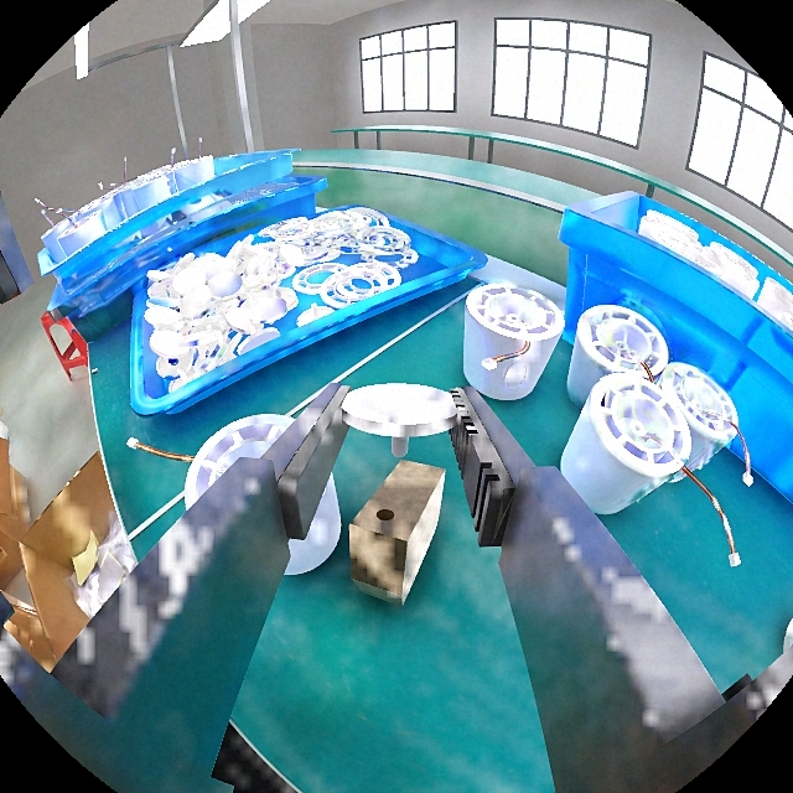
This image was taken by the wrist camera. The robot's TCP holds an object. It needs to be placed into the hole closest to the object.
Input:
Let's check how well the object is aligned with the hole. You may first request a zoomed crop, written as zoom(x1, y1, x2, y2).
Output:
zoom(300, 370, 480, 550)
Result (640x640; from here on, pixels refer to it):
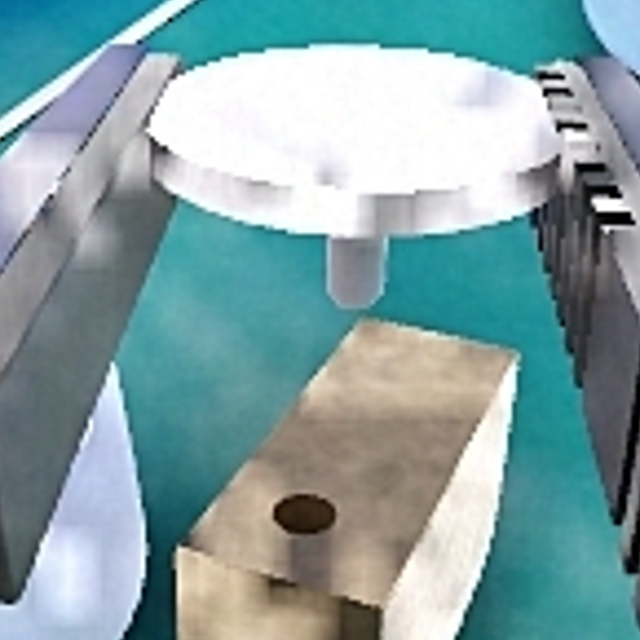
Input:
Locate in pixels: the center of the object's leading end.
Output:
(354, 300)
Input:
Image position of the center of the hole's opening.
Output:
(304, 514)
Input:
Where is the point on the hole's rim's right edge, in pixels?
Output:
(337, 516)
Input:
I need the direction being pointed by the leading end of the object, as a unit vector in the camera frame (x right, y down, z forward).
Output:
[-0.02, 0.95, 0.30]
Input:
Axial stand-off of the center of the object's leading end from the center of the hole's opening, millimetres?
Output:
22.3 mm
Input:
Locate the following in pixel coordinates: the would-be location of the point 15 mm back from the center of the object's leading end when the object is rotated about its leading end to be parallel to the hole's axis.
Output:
(366, 123)
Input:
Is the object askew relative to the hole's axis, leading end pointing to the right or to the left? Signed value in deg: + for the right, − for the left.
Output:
+1.7
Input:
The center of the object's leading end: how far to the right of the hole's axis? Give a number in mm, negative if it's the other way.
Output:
+3.2
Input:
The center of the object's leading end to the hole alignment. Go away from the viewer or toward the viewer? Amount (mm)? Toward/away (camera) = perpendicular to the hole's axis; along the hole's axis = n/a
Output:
away, 0.3 mm
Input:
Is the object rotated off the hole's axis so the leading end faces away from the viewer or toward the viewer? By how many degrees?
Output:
toward, 0.6 deg
